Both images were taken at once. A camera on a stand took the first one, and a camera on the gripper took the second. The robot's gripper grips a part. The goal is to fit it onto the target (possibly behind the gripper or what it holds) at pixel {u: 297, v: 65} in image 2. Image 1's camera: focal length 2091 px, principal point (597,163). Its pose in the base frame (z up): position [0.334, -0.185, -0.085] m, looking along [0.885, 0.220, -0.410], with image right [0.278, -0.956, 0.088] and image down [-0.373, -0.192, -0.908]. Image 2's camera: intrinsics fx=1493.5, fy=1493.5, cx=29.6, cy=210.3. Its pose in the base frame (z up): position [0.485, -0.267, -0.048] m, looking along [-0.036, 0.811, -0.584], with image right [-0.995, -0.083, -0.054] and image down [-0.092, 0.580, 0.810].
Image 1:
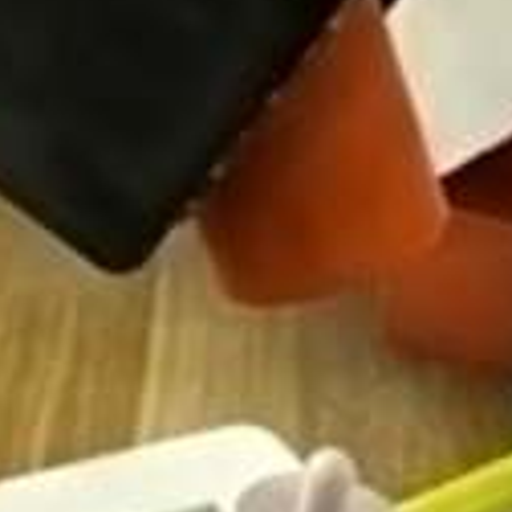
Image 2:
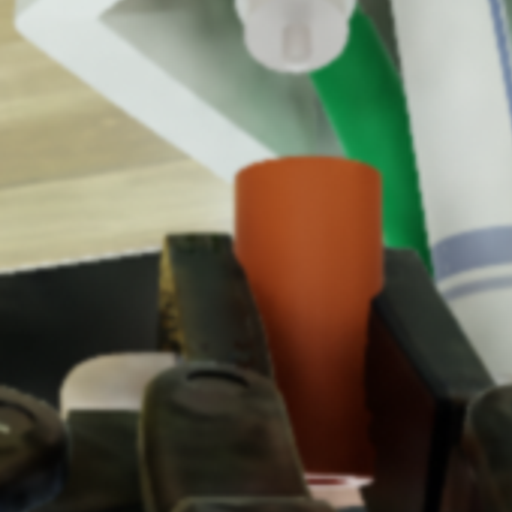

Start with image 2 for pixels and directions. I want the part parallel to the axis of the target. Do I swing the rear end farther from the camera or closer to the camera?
Closer

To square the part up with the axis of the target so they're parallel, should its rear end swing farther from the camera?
No

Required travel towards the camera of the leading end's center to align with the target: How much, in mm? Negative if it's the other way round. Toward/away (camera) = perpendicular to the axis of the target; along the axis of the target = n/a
0.3

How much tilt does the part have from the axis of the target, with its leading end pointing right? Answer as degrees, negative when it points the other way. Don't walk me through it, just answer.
3.3
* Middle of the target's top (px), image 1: (330,455)
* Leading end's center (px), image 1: (334,250)
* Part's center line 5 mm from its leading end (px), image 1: (310,181)
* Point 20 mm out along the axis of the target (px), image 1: (341,191)
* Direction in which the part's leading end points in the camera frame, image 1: [0.27, 0.90, 0.34]
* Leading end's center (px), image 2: (307,176)
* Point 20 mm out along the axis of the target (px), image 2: (306,206)
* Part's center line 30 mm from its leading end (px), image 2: (308,453)
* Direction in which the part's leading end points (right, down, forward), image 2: [0.04, -0.97, 0.26]
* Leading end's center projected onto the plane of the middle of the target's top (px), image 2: (299,67)
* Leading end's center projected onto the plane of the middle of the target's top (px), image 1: (325,456)

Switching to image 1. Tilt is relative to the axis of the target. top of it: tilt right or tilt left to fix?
right

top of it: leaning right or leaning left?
left
